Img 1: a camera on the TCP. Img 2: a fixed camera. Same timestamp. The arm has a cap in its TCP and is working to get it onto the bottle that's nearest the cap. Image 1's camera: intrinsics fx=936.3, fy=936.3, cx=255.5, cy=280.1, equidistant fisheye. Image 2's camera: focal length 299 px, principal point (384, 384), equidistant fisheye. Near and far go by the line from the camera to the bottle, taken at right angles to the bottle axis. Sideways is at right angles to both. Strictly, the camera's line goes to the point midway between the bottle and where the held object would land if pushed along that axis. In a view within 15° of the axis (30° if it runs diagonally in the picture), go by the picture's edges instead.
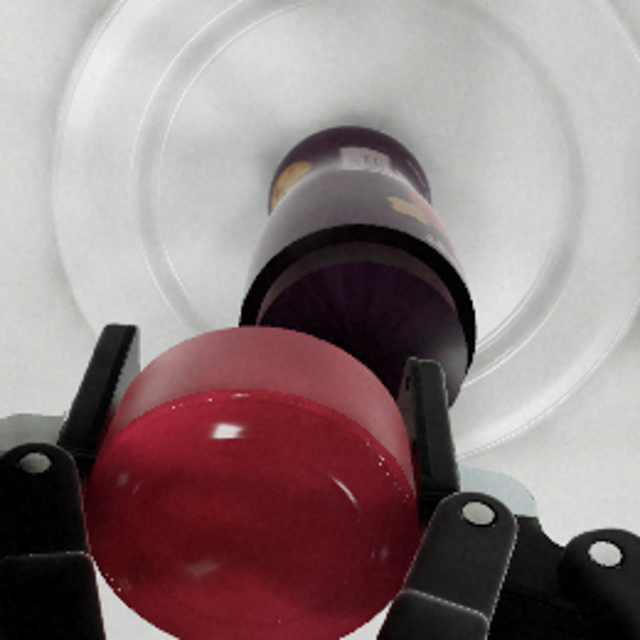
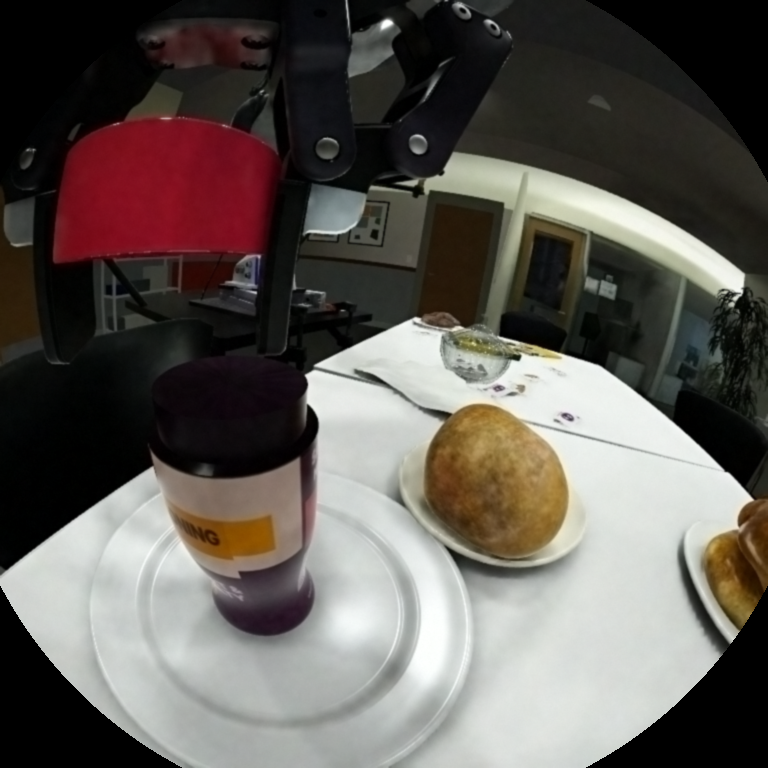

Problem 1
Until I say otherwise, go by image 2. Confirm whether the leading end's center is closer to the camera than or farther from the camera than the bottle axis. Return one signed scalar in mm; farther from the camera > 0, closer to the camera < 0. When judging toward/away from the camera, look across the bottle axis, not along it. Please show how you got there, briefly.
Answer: Image 2: leading end at (160, 253), bottle at (229, 379)
Image 1: leading end at (258, 461), bottle at (359, 363)
Let g be the gap along the axis, d the offset away from image 2's camera, and s the offset to the right in image 2
s ≈ -17.4 mm
In image 2 it looks 27.9 mm out along the axis: 0.93 g + 0.37 d + 0.04 s = 27.9
In image 1 it looks 15.2 mm out along the axis: 0.45 g - 0.89 d + 0.04 s = 15.2
Solving: g = 31.5 mm, d = -1.9 mm
Final answer: -1.9
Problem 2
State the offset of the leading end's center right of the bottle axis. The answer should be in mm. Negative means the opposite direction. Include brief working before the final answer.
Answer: Leading end at (160, 253), bottle at (229, 379)
Gap along the axis ≈ 31.6 mm
Pushed straight on, it lands at (164, 389)
Its miss has a component of 65.6 px left
Scale that way ≈ 3.78 px/mm
Offset = 65.6 / 3.78 = 17.4 mm
Final answer: -17.4
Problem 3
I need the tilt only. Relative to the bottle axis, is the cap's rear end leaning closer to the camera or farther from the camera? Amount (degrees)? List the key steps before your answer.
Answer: Leading end at (160, 253)
20 mm back along its center line: (173, 166)
If it were straight, that would be at (173, 166)
The difference has a component of 0.2 px closer to the camera
At about 1.27 px/mm, that's 0.2 / 1.27 = 0.2 mm
Its rear end leans asin(0.2 / 20) = 1° that way, so its leading end points farther from the camera
Final answer: closer, 1°
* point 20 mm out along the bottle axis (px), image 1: (362, 414)
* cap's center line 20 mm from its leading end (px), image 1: (249, 534)
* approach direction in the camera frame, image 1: [0.07, -0.37, 0.93]
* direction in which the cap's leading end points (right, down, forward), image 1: [0.07, -0.37, 0.92]
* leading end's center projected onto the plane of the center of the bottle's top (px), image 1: (270, 373)
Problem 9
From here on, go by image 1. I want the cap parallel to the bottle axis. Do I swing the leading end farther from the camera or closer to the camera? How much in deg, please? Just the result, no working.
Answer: 0°
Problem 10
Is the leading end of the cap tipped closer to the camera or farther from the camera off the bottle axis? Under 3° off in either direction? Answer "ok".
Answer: ok
